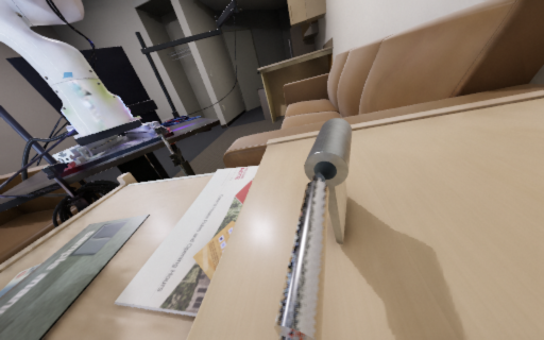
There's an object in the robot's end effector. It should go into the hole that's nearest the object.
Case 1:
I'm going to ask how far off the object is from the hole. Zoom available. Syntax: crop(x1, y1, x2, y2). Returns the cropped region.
crop(270, 130, 380, 240)
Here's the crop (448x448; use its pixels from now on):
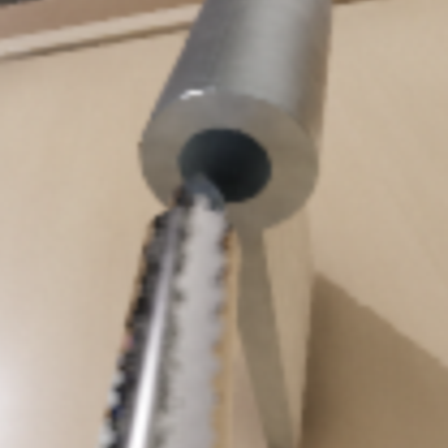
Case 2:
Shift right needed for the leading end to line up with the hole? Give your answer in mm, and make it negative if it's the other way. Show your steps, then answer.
Leading end at (200, 178), hole at (223, 166)
Gap along the axis ≈ 4.9 mm
Pushed straight in, it lands at (207, 154)
Its miss has a component of 18.8 px left
Scale that way ≈ 8.61 px/mm
Offset = 18.8 / 8.61 = 2.2 mm
Answer: 2.2
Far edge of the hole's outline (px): (213, 200)
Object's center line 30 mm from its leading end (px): (171, 387)
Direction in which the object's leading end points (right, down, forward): [0.31, -0.54, 0.78]
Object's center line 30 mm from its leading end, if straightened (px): (134, 385)
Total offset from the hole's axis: 2.4 mm
